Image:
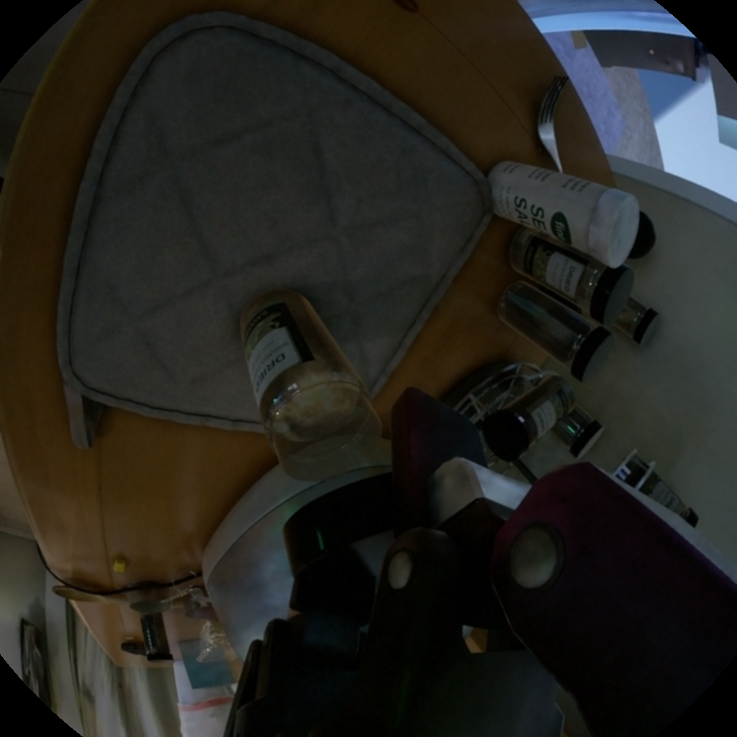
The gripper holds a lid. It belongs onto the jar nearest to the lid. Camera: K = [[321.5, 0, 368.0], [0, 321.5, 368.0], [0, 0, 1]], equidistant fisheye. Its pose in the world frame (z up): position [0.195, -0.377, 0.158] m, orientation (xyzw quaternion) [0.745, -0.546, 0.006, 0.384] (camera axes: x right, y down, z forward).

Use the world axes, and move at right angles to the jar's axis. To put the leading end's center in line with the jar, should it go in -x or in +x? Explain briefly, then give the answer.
Move right ≈ -0.7 mm, along [0.62, -0.79, 0.00]
Move away from the camera ≈ 10.3 mm, along [-0.79, -0.62, 0.00]
x: -0.7 × 0.62 + 10.3 × -0.79 = -8.6 mm
So: -x
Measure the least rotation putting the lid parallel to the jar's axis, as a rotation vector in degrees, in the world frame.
[5, 7, 0]
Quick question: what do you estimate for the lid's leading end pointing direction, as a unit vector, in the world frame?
[0.12, -0.09, -0.99]
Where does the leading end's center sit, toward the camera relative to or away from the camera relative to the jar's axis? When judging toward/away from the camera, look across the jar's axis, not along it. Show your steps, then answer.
Leading end at (371, 516), jar at (333, 448)
Gap along the axis ≈ 31.2 mm
Pushed straight on, it lands at (326, 428)
Its miss has a component of 20.4 px toward the camera
Scale that way ≈ 1.98 px/mm
Offset = 20.4 / 1.98 = 10.3 mm
So: Toward
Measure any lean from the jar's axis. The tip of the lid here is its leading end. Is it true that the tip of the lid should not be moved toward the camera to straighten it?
Yes
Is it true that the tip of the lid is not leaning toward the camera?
No
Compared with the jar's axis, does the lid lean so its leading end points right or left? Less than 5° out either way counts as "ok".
Right
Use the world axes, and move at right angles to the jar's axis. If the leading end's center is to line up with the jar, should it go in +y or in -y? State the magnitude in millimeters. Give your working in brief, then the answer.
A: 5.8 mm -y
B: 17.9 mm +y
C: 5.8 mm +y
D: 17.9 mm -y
Move right ≈ -0.7 mm, along [0.62, -0.79, 0.00]
Move away from the camera ≈ 10.3 mm, along [-0.79, -0.62, 0.00]
y: -0.7 × -0.79 + 10.3 × -0.62 = -5.8 mm
So: A
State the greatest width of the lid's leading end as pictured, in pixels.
180
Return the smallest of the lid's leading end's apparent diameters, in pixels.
62
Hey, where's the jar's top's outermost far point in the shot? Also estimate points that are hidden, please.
(346, 473)
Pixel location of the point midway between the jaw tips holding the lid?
(380, 466)
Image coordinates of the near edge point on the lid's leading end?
(352, 481)
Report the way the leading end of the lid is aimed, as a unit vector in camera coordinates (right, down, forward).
[-0.30, -0.65, 0.70]
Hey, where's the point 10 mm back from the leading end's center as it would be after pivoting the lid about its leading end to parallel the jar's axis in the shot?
(390, 550)
